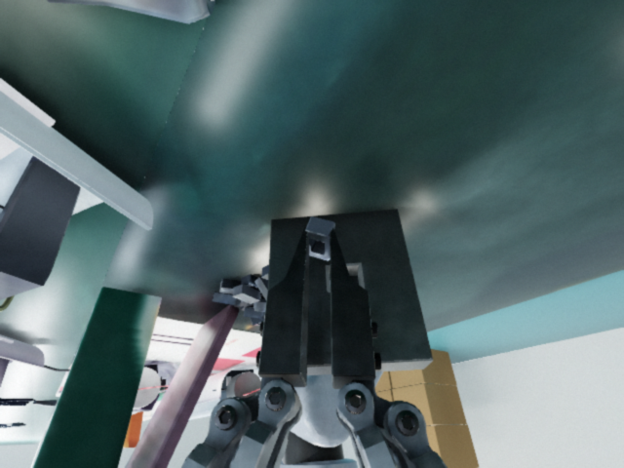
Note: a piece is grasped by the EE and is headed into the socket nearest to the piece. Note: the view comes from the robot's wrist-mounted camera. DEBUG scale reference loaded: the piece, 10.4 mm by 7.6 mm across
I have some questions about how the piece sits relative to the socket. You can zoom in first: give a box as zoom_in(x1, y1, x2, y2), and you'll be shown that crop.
zoom_in(270, 190, 390, 310)
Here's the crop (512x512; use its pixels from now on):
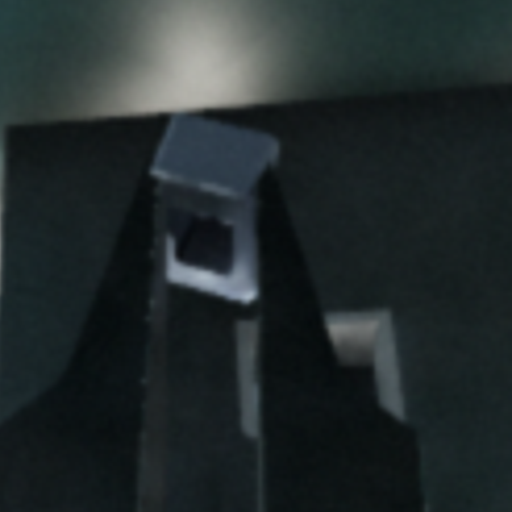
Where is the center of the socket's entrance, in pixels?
[318, 372]
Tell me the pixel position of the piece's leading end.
[216, 263]
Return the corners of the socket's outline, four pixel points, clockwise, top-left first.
[250, 330], [376, 321], [389, 417], [257, 426]
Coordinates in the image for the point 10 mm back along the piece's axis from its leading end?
[214, 210]
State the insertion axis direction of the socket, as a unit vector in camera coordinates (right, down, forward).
[0.10, 0.55, 0.83]
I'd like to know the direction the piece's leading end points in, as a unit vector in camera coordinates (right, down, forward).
[0.04, 0.57, 0.82]
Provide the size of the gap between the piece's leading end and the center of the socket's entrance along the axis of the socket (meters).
0.0197
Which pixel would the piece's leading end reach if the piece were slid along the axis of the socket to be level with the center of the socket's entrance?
[228, 346]
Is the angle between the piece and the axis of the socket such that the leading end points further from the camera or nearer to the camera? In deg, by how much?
1.3 deg nearer
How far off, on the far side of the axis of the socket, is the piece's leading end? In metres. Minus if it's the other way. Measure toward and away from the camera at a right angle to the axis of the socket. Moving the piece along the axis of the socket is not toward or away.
0.0043
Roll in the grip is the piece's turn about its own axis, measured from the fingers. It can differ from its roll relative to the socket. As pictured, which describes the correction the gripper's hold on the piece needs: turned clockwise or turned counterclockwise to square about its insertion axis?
It needs to be turned counterclockwise.
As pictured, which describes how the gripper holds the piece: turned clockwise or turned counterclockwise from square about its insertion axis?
It's held turned clockwise from square.
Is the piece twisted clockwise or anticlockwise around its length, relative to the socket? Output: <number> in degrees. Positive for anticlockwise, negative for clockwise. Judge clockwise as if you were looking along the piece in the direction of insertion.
-20.8
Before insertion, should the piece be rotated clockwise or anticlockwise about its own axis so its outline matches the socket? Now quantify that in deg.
20.8 deg anticlockwise
